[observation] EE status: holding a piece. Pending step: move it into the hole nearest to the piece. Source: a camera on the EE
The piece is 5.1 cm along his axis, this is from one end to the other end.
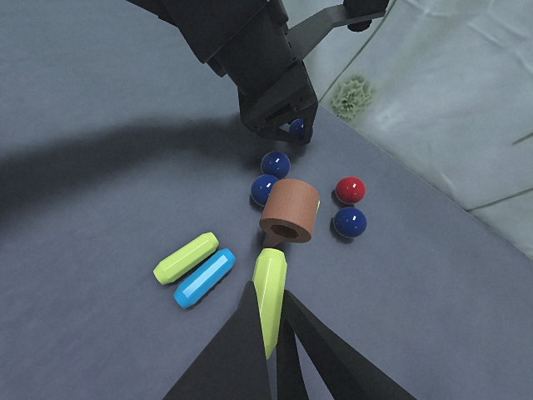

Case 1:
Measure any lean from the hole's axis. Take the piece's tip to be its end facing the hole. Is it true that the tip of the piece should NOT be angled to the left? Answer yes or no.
yes
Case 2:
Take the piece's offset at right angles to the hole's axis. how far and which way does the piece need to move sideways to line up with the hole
3.3 mm right
